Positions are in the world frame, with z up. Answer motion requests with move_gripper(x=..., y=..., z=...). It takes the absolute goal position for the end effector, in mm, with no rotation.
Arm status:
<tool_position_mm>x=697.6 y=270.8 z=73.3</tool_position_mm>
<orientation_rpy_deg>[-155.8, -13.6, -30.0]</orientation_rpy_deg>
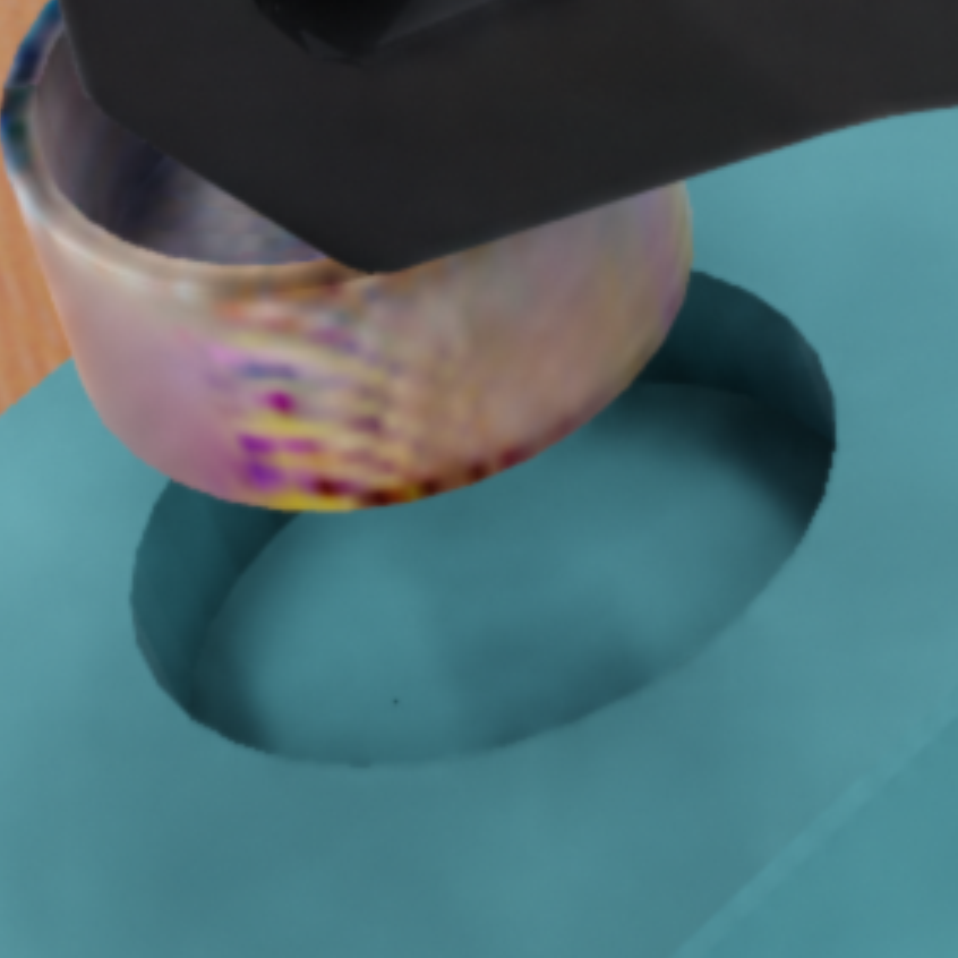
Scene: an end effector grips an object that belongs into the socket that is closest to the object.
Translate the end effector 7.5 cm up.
move_gripper(x=697.6, y=270.8, z=148.3)
